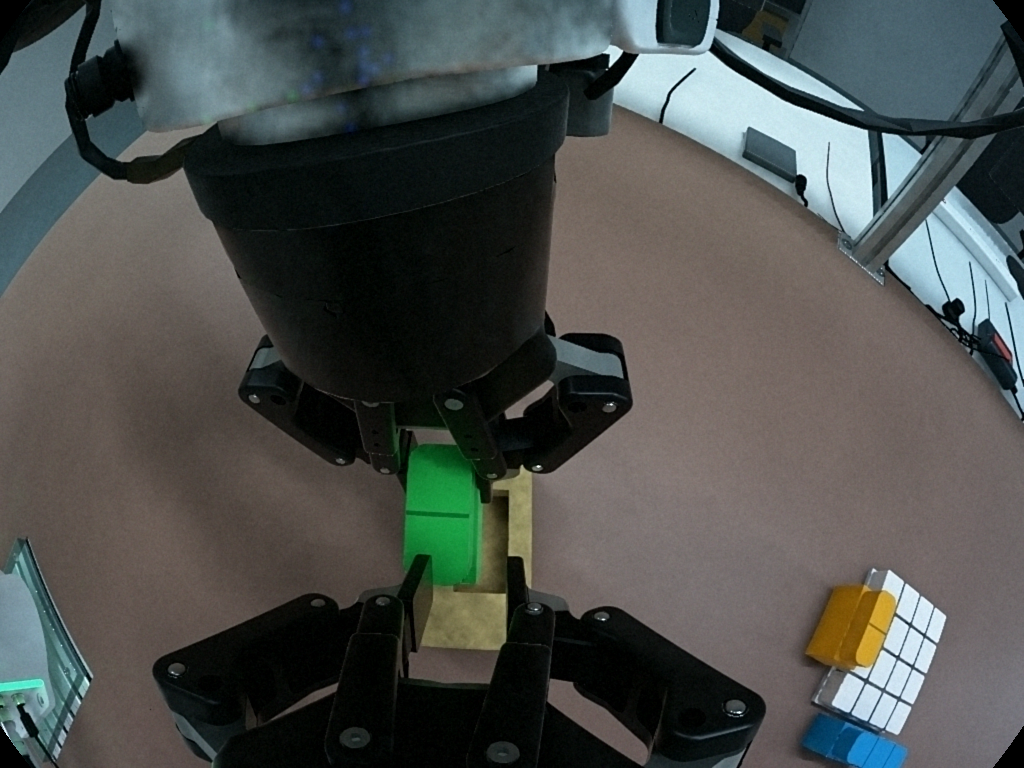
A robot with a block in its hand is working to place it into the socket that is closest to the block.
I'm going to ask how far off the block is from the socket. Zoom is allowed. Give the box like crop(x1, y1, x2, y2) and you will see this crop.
crop(340, 390, 590, 640)
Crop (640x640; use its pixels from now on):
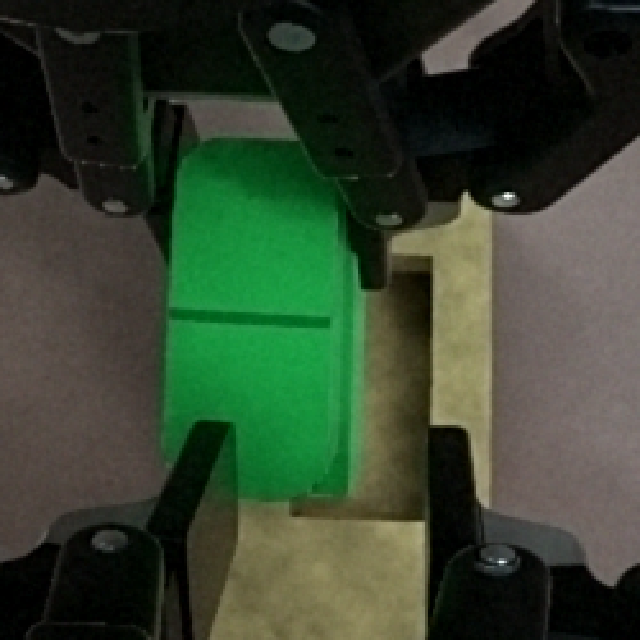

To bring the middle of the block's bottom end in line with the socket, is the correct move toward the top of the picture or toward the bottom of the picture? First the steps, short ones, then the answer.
Leading end at [289, 319], socket at [362, 386]
Gap along the axis ≈ 28.7 mm
Pushed straight in, it lands at [303, 331]
Its miss has a component of 53.8 px toward the top of the picture
Scale that way ≈ 4.19 px/mm
Offset = 53.8 / 4.19 = 12.8 mm
Final answer: down

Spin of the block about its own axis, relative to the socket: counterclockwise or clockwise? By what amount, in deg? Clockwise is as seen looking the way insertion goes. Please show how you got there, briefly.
Across its leading end, its midline runs from [285, 466] to [295, 172]
Matched to the socket, that would run from [286, 466] to [294, 172]
So it's rolled about 0°
Final answer: 0 degrees

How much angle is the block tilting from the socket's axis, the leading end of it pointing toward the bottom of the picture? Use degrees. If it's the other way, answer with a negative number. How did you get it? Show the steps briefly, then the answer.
Leading end at [289, 319]
50 mm back along its center line: [254, 318]
If it were straight, that would be at [255, 290]
The difference has a component of 28.0 px toward the bottom of the picture
At about 5.94 px/mm, that's 28.0 / 5.94 = 4.7 mm
Its rear end leans asin(4.7 / 50) = 5° that way, so its leading end points toward the top of the picture
Final answer: -5

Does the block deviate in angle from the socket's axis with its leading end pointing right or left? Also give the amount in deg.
0 degrees

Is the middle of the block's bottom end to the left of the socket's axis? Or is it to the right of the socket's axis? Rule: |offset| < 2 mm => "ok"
left

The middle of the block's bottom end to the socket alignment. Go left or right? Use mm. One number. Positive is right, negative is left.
14.1

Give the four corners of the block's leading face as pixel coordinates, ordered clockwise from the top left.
[223, 169], [369, 175], [360, 470], [211, 461]

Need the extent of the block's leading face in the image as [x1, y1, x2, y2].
[211, 169, 369, 470]

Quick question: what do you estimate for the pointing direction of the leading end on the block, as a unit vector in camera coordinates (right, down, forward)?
[-0.02, 0.30, 0.95]

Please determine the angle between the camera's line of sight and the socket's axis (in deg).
3 degrees

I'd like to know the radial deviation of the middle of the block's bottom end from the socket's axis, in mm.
19.0 mm
